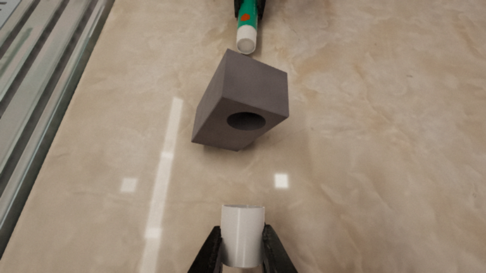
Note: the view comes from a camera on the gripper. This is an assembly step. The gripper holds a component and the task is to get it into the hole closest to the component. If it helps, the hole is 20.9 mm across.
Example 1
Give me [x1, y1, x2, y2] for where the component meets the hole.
[100, 3, 370, 273]
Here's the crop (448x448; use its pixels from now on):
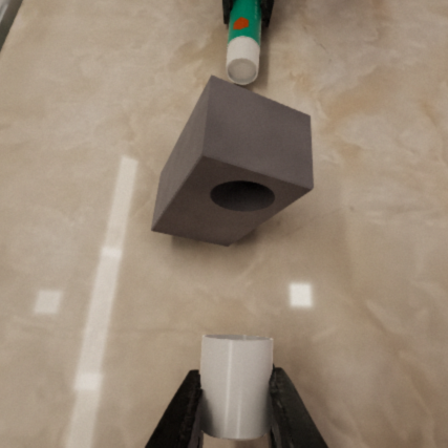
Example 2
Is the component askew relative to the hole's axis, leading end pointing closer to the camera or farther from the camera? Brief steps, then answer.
If it were straight, the component would be seen about 86° from end-on
It's seen about 94° from end-on
Its back end leans 94 - 86 = 8° farther from the camera, so its leading end points closer to the camera
=> closer
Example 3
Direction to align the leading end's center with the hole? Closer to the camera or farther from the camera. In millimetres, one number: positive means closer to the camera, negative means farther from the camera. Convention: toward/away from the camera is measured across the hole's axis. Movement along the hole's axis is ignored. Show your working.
Leading end at (237, 337), hole at (242, 197)
Gap along the axis ≈ 42.5 mm
Pushed straight in, it lands at (244, 199)
Its miss has a component of 2.2 px farther from the camera
Scale that way ≈ 1.43 px/mm
Offset = 2.2 / 1.43 = 1.5 mm
=> 1.5
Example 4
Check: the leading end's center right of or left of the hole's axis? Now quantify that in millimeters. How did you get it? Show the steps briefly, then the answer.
Leading end at (237, 337), hole at (242, 197)
Gap along the axis ≈ 42.5 mm
Pushed straight in, it lands at (244, 199)
Its miss has a component of 2.3 px right
Scale that way ≈ 3.08 px/mm
Offset = 2.3 / 3.08 = 0.7 mm
=> right, 0.7 mm
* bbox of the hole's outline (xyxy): [210, 180, 275, 211]
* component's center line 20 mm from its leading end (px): (234, 418)
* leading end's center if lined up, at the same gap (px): (234, 336)
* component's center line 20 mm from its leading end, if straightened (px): (233, 421)
